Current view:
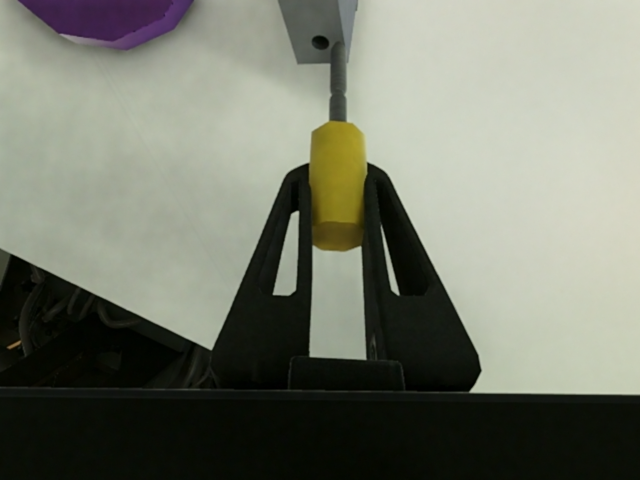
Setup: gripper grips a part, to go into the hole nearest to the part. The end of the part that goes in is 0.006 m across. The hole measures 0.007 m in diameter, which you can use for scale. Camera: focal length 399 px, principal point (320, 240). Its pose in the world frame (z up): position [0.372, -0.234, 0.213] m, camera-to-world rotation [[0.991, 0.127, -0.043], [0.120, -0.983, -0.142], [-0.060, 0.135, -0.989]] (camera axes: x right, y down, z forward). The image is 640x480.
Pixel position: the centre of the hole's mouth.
(320, 42)
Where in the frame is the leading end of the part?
(338, 44)
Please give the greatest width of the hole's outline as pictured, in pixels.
18 px
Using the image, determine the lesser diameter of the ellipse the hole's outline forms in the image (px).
14 px
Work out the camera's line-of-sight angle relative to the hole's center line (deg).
45 degrees
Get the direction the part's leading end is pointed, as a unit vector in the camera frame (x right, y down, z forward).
[0.03, -0.88, 0.48]
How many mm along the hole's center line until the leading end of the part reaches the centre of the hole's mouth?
3 mm
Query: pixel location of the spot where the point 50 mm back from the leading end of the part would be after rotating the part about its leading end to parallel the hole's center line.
(320, 161)
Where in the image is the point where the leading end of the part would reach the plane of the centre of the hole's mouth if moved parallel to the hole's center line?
(339, 39)
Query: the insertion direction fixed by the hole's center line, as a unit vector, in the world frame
[0.00, 0.89, -0.45]
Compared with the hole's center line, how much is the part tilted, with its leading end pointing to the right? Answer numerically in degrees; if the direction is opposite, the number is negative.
-5
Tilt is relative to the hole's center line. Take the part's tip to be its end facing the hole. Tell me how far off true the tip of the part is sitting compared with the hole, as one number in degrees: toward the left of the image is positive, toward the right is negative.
5°
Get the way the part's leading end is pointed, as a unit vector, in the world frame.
[-0.10, 0.80, -0.60]
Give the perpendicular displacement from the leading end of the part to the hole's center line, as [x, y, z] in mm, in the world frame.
[-7.3, -1.3, -2.5]
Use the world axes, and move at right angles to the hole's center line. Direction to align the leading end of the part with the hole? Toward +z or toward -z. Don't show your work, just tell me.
-z
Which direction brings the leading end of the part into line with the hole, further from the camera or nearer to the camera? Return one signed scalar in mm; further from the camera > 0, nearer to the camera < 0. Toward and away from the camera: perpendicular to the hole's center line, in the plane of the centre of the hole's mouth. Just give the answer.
4
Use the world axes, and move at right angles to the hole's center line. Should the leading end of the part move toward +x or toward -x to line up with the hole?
-x
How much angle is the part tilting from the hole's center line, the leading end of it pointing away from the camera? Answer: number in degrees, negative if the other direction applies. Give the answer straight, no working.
11
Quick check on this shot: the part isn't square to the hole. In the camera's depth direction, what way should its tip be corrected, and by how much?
Toward the camera, 11°
